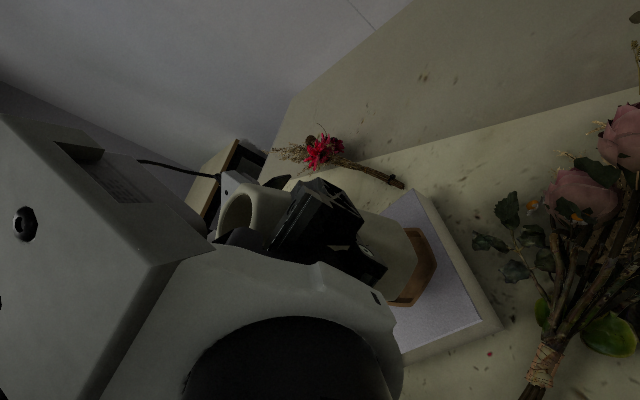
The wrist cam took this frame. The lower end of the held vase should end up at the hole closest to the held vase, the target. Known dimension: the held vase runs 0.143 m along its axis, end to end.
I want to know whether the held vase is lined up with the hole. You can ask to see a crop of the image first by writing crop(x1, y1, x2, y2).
crop(200, 70, 510, 380)
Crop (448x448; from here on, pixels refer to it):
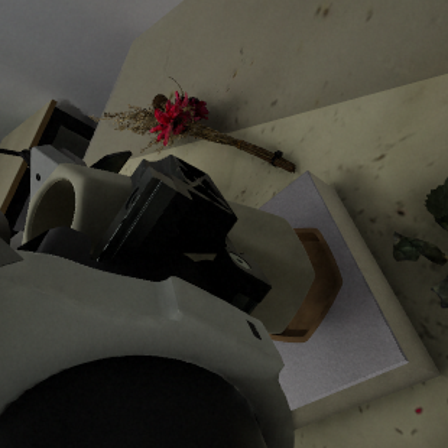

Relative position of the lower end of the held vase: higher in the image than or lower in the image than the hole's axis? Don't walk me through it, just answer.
Lower

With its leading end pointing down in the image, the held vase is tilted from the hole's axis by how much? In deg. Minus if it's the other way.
-5

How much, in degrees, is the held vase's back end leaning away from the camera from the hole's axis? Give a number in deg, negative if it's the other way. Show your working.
If it were straight, the held vase would be seen about 45° from end-on
It's seen about 32° from end-on
Its back end leans 45 - 32 = 13° toward the camera, so its leading end points away from the camera
So: -13

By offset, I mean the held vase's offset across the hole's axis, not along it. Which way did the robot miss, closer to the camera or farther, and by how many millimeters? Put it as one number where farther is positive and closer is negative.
-8.8 mm

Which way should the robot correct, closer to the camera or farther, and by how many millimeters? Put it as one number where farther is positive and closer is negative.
+8.8 mm
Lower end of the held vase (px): x=256, y=272
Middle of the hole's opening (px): x=284, y=281
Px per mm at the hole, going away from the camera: 1.2
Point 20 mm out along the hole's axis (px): x=265, y=272
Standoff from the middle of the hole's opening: 35.9 mm
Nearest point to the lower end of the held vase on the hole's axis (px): x=248, y=265
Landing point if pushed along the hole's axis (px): x=292, y=289
